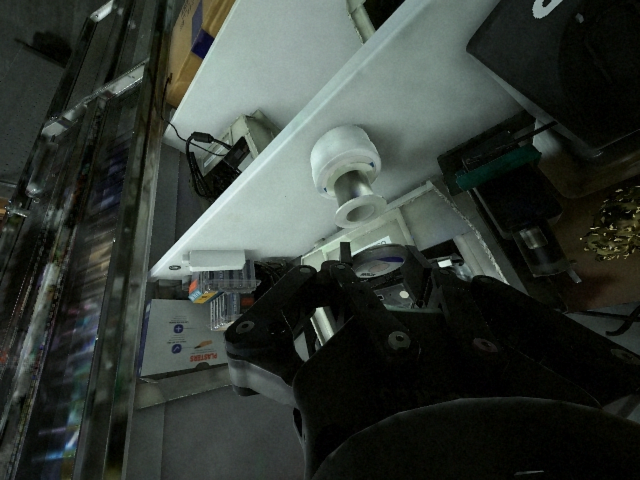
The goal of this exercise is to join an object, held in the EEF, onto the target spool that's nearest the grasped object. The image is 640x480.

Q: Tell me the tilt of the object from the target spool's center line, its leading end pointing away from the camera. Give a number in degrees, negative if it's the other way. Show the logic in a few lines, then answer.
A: If it were straight, the object would be seen about 73° from end-on
It's seen about 68° from end-on
Its rear end leans 73 - 68 = 5° closer to the camera, so its leading end points farther from the camera
=> 5
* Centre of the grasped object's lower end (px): (374, 253)
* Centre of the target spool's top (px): (360, 214)
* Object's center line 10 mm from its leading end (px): (378, 266)
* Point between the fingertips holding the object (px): (374, 254)
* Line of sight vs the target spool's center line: 63°
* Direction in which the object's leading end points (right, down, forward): [-0.18, -0.85, 0.49]
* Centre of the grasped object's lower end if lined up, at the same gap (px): (373, 253)
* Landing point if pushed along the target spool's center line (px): (360, 214)
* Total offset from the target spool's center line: 0.2 mm
